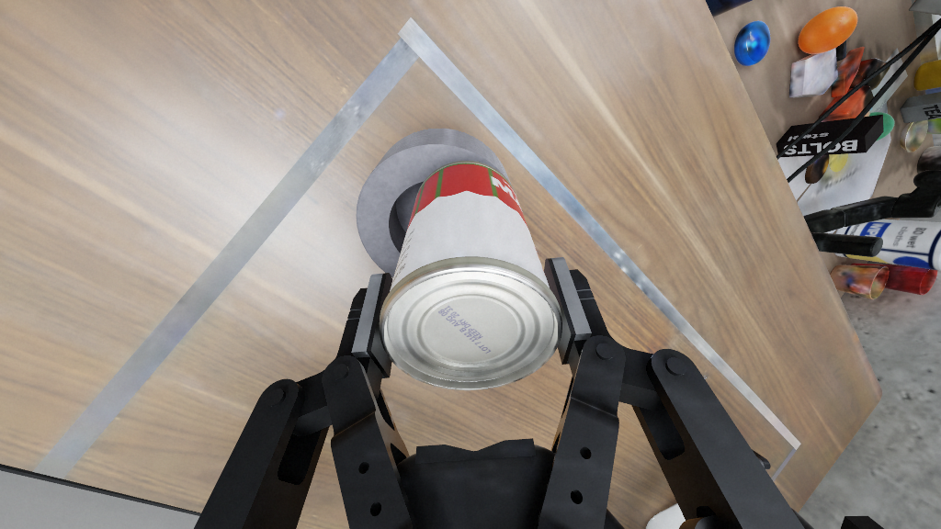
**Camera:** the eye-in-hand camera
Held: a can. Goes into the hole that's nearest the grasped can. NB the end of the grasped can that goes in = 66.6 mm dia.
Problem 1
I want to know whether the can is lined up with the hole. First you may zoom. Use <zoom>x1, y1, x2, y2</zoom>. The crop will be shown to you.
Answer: <zoom>310, 80, 640, 410</zoom>
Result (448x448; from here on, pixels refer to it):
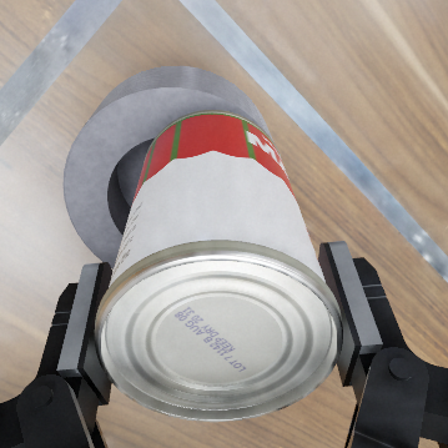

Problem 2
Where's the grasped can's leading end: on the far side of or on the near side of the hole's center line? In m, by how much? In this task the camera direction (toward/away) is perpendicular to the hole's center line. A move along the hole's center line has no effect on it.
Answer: 0.0143 m to the near side

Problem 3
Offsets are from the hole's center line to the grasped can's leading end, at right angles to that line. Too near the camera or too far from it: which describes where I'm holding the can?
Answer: Too near the camera.

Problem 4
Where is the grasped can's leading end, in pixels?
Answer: (213, 181)

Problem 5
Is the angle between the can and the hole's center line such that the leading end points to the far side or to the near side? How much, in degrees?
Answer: 1.7 degrees to the near side

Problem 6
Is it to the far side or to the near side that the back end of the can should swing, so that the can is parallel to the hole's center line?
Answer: near side

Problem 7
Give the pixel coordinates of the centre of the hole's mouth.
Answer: (176, 203)

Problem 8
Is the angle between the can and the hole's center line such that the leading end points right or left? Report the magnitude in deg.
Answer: 0.6 degrees right

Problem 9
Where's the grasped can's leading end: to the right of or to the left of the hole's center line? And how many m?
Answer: 0.0173 m right

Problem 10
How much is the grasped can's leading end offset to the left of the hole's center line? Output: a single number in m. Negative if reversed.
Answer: -0.0173

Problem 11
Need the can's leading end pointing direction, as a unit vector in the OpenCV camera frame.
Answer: [-0.03, -0.59, 0.81]

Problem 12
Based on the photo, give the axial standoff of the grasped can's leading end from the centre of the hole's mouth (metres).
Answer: 0.0033

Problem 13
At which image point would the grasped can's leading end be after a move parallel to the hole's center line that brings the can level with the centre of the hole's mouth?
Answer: (213, 178)

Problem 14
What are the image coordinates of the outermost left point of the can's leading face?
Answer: (141, 178)

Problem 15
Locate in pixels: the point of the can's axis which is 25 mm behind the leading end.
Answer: (214, 208)

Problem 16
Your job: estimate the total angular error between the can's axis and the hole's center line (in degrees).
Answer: 1.8
